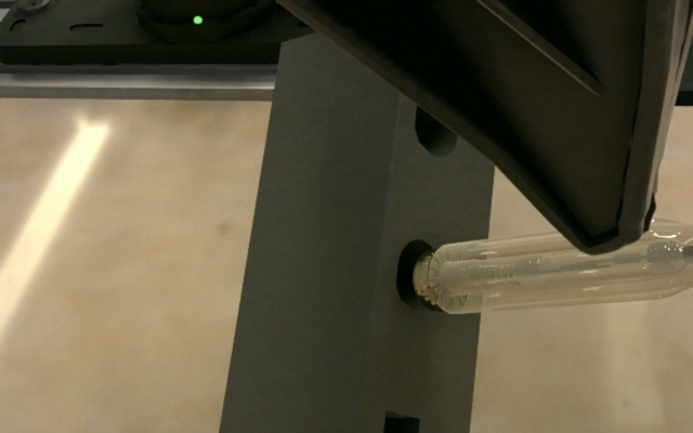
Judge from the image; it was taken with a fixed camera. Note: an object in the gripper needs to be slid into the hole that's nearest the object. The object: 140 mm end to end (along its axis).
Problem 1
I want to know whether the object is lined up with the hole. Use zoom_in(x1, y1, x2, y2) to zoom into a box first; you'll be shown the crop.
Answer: zoom_in(260, 73, 620, 433)
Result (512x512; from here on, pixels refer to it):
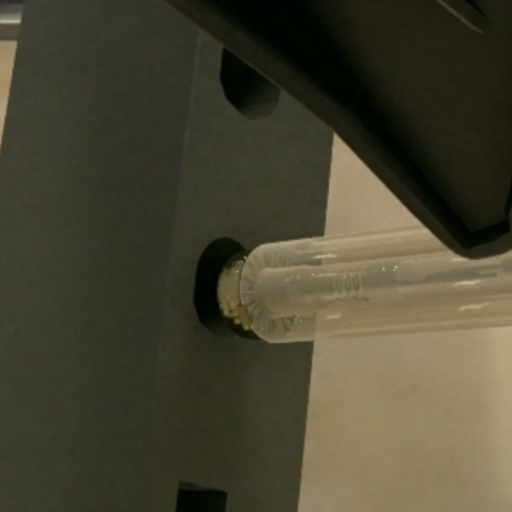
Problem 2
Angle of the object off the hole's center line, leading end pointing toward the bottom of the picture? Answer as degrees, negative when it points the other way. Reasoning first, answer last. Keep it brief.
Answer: Leading end at (238, 296)
30 mm back along its center line: (414, 278)
If it were straight, that would be at (417, 285)
The difference has a component of 7.4 px toward the top of the picture
At about 7.53 px/mm, that's 7.4 / 7.53 = 1.0 mm
Its back end leans asin(1.0 / 30) = 2° that way, so its leading end points toward the bottom of the picture
=> 2
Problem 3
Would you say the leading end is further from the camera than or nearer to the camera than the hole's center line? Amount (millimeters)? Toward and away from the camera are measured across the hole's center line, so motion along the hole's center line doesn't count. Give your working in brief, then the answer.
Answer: Leading end at (238, 296), hole at (226, 289)
Gap along the axis ≈ 5.6 mm
Pushed straight in, it lands at (208, 298)
Its miss has a component of 18.0 px nearer to the camera
Scale that way ≈ 4.13 px/mm
Offset = 18.0 / 4.13 = 4.4 mm
=> 4.4 mm nearer
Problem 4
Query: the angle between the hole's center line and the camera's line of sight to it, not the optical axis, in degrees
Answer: 52
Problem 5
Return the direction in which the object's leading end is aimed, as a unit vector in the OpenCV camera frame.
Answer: [-0.73, 0.12, 0.68]
